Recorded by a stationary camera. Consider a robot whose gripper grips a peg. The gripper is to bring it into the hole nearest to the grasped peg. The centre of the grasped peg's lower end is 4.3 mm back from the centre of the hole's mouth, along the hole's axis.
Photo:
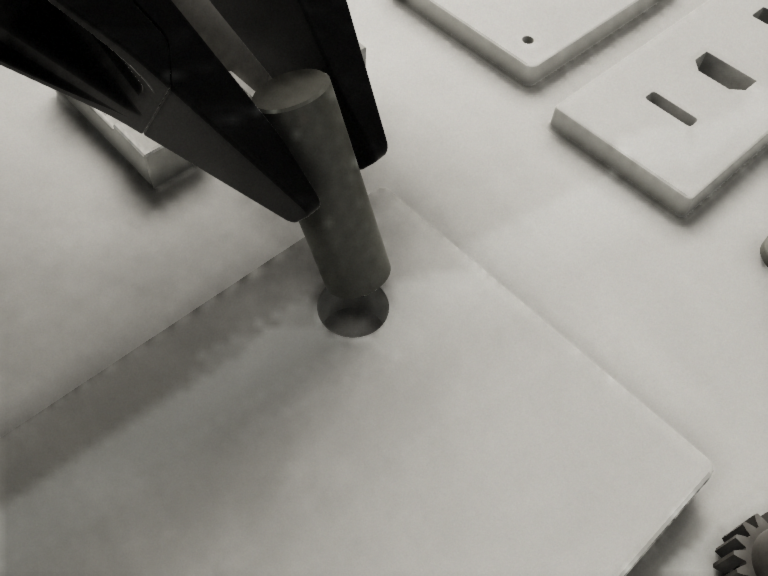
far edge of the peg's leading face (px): (360, 253)
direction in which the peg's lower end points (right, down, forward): [0.24, 0.72, 0.65]
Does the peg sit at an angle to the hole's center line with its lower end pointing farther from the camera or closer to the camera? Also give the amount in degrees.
closer, 14°
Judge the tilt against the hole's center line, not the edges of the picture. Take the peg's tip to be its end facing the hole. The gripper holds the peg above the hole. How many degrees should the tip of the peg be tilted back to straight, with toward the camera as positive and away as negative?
-14°
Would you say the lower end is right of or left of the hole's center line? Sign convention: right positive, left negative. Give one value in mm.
1.1
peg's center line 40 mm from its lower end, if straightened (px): (360, 155)
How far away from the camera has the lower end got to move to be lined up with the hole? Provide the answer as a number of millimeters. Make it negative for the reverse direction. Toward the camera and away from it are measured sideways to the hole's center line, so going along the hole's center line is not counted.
-5.7
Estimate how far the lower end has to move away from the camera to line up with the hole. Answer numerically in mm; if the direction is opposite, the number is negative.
-5.7
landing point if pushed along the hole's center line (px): (357, 286)
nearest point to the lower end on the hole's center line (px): (353, 296)
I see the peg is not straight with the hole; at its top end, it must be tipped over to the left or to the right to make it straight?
It must be tipped to the right.
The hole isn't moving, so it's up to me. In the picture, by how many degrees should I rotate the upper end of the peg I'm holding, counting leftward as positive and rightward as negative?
-16°
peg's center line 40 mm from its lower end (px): (304, 131)
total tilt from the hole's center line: 21°
